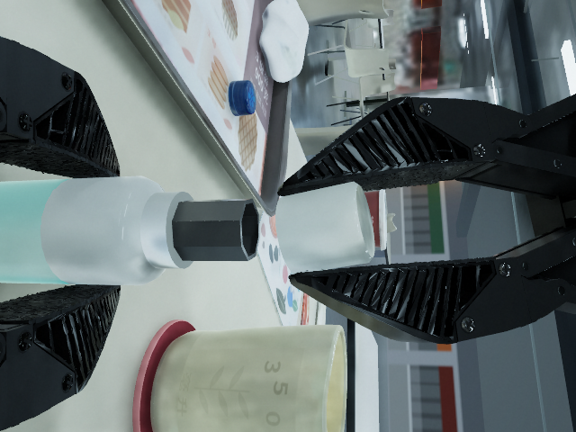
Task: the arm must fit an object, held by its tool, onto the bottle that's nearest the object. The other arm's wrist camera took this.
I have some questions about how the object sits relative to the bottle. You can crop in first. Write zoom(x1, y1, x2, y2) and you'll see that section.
zoom(210, 130, 390, 310)
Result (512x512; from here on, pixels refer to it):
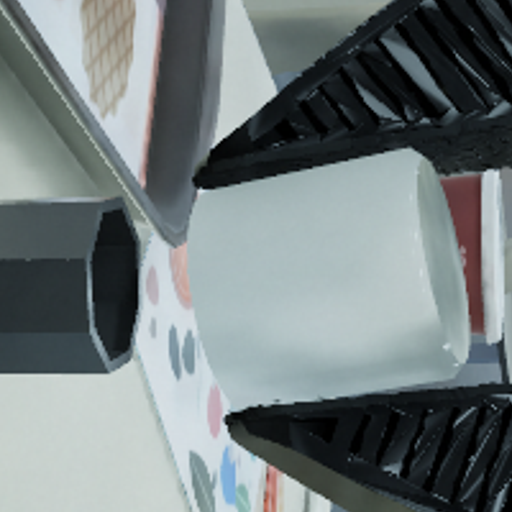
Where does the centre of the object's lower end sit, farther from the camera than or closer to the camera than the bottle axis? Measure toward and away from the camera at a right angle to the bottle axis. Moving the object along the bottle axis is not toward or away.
farther
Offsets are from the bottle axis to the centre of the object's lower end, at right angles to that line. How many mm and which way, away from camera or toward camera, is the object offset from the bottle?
6.0 mm away from the camera.
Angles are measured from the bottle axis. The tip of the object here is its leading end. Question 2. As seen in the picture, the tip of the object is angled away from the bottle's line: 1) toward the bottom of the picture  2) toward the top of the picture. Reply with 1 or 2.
1
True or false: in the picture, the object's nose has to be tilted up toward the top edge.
True
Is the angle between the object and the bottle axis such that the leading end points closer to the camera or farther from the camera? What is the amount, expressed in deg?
farther, 5°
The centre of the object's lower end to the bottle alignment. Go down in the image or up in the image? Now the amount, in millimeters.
up, 2.1 mm
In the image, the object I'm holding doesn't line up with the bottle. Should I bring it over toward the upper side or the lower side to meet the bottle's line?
upper
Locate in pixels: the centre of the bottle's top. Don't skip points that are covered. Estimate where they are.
(116, 284)
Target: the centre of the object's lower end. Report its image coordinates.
(230, 300)
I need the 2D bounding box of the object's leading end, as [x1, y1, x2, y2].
[186, 190, 268, 411]
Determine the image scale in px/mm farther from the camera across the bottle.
2.7
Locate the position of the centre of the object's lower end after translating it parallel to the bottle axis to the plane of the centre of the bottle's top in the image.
(131, 301)
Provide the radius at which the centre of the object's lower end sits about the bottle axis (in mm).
6.3 mm
